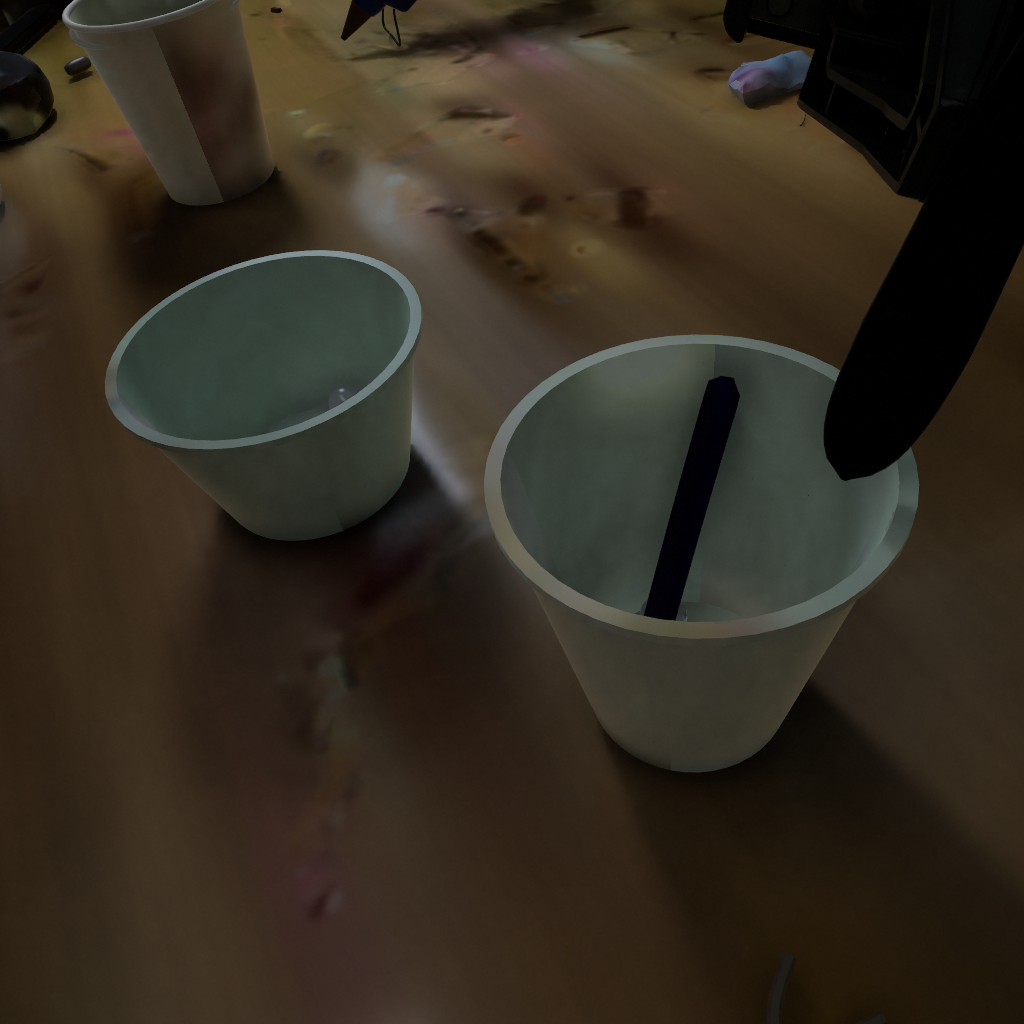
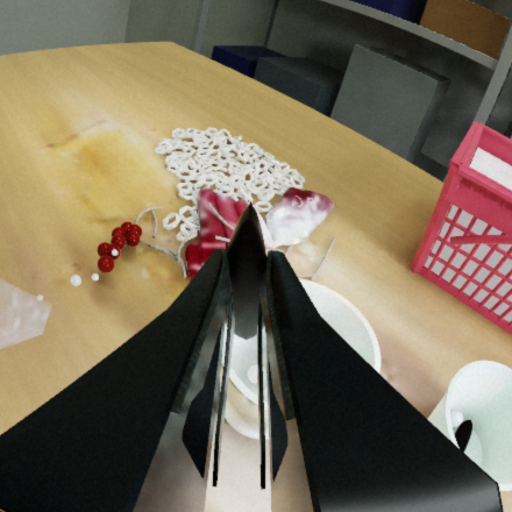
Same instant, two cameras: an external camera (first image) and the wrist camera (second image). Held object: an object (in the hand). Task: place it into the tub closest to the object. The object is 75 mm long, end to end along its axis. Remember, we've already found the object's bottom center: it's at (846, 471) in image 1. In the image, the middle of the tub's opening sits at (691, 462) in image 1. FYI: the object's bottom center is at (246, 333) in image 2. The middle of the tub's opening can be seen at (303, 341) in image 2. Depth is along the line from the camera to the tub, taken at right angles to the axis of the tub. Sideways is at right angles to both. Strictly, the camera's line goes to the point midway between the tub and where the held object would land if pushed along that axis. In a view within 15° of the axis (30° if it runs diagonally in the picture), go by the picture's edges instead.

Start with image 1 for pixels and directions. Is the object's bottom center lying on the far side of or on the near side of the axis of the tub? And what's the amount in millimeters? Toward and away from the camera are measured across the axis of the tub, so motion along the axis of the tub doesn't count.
near side, 1.6 mm
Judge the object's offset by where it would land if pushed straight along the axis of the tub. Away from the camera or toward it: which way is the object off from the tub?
toward
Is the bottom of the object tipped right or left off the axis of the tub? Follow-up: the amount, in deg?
left, 14°
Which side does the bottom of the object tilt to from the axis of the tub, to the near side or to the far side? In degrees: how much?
near side, 11°
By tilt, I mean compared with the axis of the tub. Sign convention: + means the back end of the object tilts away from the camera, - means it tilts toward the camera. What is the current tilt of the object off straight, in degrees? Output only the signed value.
+11
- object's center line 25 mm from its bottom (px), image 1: (912, 339)
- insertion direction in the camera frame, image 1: [0.13, 0.67, 0.73]
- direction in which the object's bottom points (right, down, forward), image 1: [-0.15, 0.75, 0.65]
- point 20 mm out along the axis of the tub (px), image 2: (320, 314)
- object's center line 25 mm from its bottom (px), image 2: (245, 306)
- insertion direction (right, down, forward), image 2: [-0.23, 0.83, 0.51]
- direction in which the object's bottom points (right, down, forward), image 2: [-0.01, 0.73, 0.69]
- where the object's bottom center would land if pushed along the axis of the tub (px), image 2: (244, 336)
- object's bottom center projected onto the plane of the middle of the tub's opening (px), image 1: (843, 483)
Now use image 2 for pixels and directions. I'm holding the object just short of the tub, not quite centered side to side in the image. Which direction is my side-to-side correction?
Rightward.
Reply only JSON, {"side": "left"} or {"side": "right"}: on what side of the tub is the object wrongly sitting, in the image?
{"side": "left"}
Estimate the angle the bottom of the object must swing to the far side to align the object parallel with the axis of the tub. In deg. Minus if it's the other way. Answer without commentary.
-16
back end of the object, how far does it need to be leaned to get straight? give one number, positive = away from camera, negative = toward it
+16°
